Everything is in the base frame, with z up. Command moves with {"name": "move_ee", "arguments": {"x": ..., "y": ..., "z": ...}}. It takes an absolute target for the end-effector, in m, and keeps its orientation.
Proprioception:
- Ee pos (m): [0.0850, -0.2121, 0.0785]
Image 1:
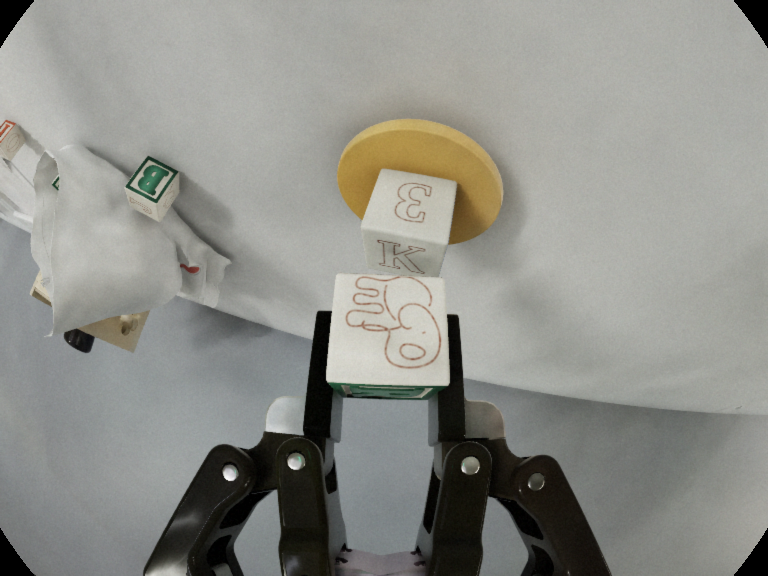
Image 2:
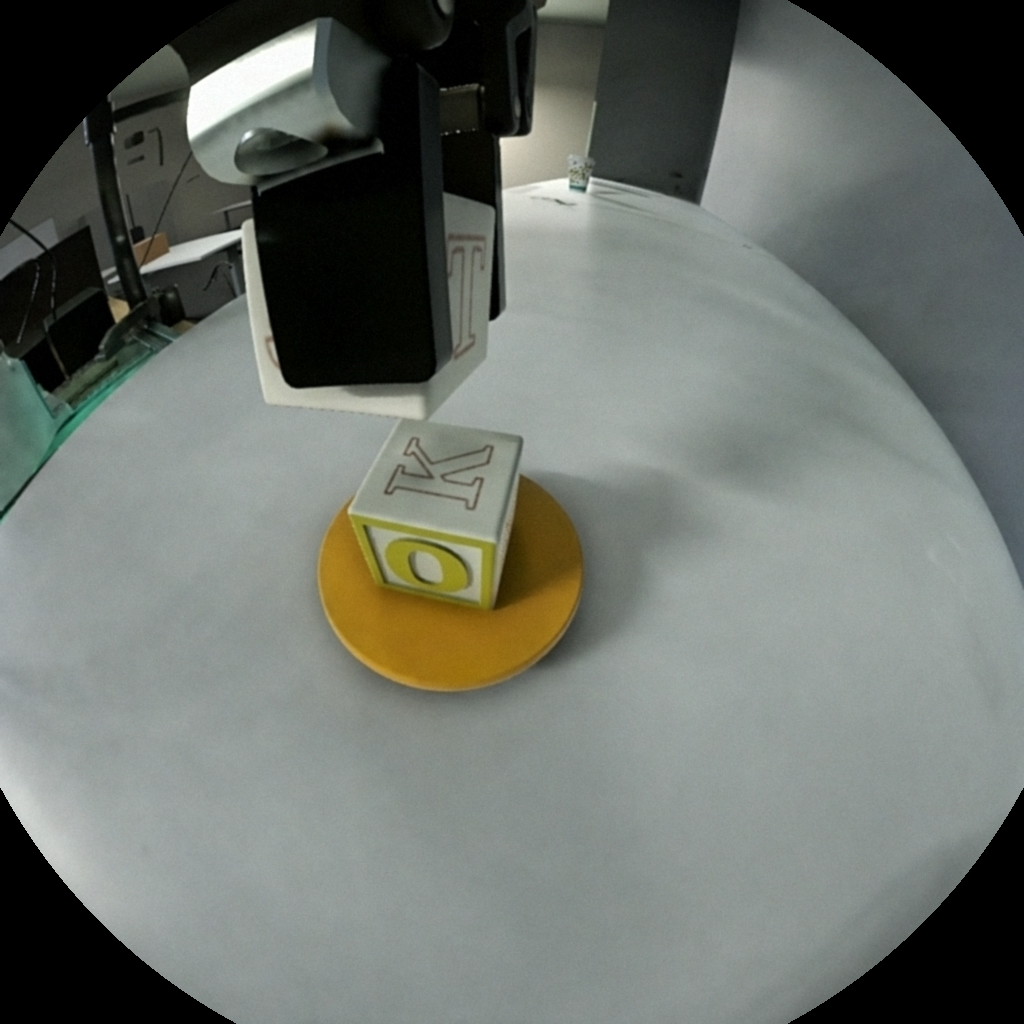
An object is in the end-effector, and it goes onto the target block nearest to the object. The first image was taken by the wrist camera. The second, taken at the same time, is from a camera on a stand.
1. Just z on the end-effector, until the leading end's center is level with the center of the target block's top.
{"name": "move_ee", "arguments": {"x": 0.0850, "y": -0.2121, "z": 0.0580}}
